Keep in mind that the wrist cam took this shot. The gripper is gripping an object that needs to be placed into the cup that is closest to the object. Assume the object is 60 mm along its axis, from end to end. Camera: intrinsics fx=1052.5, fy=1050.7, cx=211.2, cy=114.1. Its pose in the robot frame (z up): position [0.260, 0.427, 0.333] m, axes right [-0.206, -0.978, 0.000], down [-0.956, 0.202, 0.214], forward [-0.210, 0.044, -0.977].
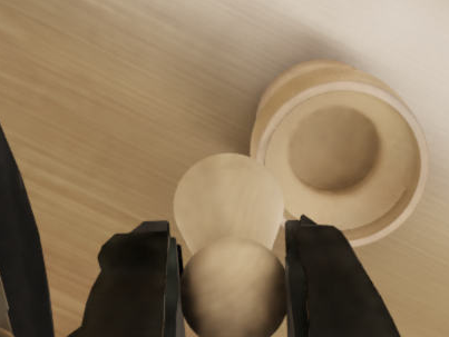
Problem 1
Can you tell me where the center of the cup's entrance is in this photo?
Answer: (342, 166)
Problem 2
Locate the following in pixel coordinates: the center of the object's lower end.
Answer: (228, 205)
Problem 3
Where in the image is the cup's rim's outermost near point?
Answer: (323, 92)
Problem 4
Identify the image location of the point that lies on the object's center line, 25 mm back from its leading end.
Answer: (231, 244)
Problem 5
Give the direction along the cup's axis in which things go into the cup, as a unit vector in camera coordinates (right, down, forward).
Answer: [0.00, -0.21, 0.98]
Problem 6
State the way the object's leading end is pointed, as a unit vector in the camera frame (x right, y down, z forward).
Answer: [-0.01, -0.23, 0.97]
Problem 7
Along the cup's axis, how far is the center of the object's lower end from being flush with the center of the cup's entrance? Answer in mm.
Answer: 48.2 mm
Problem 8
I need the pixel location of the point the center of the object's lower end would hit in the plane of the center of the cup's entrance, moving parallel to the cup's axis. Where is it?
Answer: (225, 152)
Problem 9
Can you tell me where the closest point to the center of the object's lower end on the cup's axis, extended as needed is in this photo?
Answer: (368, 222)
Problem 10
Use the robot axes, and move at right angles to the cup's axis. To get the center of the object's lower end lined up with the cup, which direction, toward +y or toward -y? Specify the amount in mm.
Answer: -y, 30.2 mm
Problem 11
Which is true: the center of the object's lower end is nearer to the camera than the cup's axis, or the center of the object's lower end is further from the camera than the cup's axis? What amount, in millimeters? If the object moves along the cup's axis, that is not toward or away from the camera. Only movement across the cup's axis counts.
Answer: nearer, 12.0 mm
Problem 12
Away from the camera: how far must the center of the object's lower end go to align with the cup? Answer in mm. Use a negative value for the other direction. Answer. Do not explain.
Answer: 12.0
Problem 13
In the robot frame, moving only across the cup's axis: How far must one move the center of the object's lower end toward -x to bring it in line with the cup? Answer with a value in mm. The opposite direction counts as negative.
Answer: 10.4
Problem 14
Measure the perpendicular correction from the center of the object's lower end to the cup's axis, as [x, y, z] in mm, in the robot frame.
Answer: [-10.4, -30.2, 0.0]
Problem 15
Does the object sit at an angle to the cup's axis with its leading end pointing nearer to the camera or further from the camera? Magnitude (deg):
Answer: nearer, 1°
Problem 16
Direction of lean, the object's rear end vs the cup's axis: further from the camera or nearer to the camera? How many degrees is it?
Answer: further, 1°
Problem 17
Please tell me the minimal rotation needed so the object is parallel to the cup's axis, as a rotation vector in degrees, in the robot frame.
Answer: [0, 1, 0]
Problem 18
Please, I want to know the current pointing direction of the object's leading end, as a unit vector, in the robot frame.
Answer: [0.02, 0.00, -1.00]
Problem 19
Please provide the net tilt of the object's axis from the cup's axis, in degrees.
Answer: 1°
